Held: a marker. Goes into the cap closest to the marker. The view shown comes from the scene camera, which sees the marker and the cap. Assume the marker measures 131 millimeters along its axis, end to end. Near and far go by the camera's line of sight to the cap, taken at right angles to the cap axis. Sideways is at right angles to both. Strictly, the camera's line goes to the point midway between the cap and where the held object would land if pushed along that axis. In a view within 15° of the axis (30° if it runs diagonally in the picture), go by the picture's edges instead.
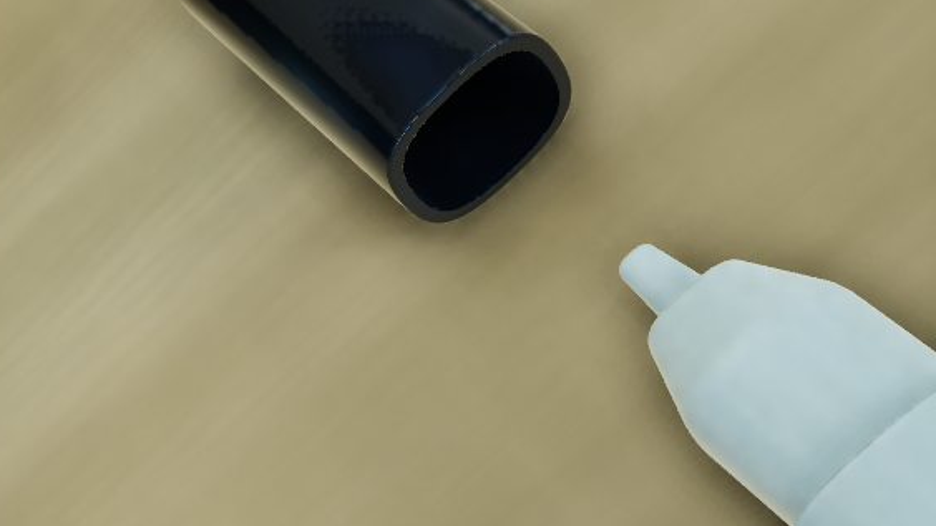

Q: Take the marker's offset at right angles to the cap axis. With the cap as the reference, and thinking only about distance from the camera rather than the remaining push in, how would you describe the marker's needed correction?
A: Further from the camera

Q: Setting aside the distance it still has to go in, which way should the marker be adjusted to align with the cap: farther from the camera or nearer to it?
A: Farther

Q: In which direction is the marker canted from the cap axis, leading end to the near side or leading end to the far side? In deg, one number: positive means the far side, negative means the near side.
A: +1
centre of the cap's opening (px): [482, 134]
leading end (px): [630, 256]
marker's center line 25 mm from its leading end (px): [901, 473]
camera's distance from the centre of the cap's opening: 15.0 cm
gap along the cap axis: 18.3 mm
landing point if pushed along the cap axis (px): [473, 128]
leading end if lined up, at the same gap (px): [638, 261]
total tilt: 1°
